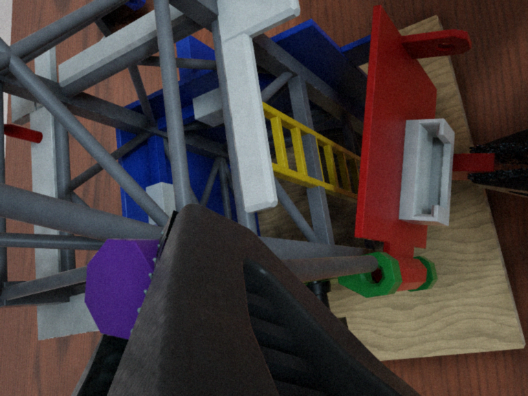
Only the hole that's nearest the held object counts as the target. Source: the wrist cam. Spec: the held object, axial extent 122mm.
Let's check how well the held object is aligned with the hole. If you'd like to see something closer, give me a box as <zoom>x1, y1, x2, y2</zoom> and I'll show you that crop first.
<zoom>330, 220, 430, 320</zoom>
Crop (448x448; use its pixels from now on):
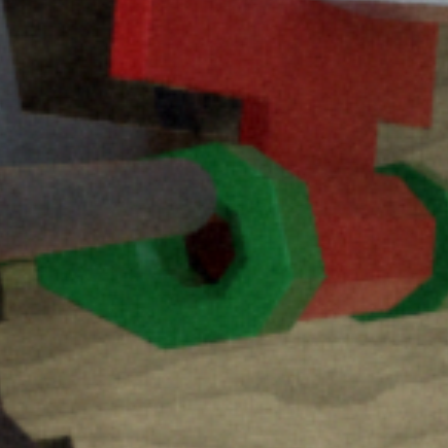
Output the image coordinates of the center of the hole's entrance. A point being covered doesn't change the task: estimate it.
[189, 246]
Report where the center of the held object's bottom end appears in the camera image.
[204, 193]
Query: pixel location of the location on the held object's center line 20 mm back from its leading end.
[115, 202]
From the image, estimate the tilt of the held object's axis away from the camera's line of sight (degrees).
19
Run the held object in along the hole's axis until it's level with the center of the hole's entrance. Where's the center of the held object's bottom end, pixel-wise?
[215, 194]
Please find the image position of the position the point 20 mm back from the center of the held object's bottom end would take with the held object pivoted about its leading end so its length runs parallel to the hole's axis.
[117, 189]
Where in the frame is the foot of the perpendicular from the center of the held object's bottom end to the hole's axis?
[177, 246]
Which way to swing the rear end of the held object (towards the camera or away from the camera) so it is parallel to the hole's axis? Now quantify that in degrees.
0 deg
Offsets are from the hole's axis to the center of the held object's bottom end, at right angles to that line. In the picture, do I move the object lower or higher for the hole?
Move it lower in the picture.
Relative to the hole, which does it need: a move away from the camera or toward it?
away
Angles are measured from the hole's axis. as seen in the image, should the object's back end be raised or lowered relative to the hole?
it should be raised.
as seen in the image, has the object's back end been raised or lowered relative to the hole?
it's been lowered.
